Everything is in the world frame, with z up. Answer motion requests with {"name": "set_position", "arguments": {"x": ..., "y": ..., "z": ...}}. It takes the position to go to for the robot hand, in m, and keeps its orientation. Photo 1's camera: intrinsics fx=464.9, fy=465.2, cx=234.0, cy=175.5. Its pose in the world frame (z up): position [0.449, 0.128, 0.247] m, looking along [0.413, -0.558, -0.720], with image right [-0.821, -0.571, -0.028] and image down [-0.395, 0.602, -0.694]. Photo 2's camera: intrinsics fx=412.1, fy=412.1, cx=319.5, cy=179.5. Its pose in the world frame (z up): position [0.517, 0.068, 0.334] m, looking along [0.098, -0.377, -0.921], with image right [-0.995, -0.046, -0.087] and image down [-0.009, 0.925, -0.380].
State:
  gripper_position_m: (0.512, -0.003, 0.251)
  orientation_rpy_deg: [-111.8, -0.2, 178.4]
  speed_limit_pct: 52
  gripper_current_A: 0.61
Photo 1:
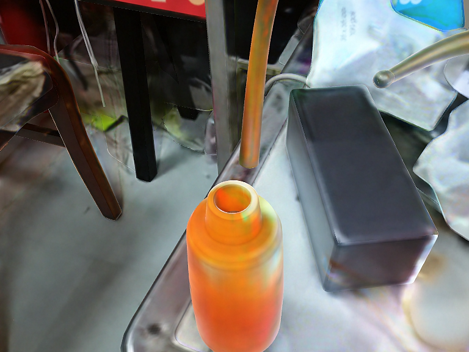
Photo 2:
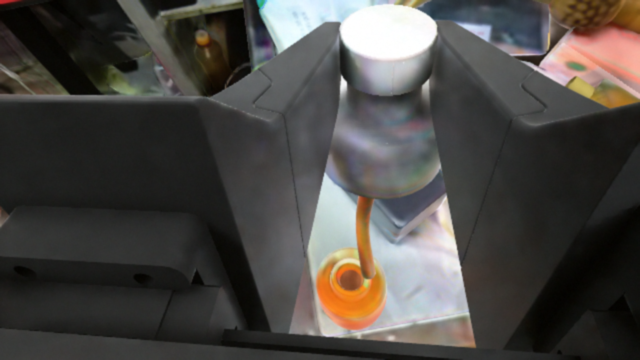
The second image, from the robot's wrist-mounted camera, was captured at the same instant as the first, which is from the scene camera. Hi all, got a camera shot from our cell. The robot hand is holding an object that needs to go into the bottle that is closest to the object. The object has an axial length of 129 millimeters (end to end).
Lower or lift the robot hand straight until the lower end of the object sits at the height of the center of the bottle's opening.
{"name": "set_position", "arguments": {"x": 0.512, "y": -0.003, "z": 0.226}}
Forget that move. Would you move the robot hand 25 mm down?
{"name": "set_position", "arguments": {"x": 0.512, "y": -0.003, "z": 0.226}}
